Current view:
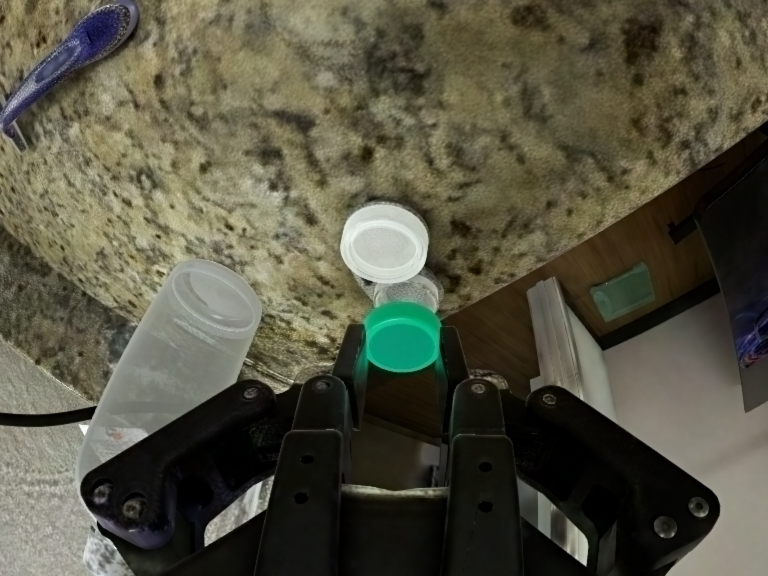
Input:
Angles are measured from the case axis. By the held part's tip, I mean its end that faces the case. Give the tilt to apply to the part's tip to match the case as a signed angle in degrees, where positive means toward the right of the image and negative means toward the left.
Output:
+3.1°

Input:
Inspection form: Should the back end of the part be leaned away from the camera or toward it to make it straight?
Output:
The back end should be leaned 12.3° away from the camera.

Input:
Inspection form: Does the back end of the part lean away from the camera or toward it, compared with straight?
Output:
The back end leans 12.3° toward the camera.

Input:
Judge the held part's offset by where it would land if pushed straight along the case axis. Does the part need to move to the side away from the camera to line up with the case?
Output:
Yes
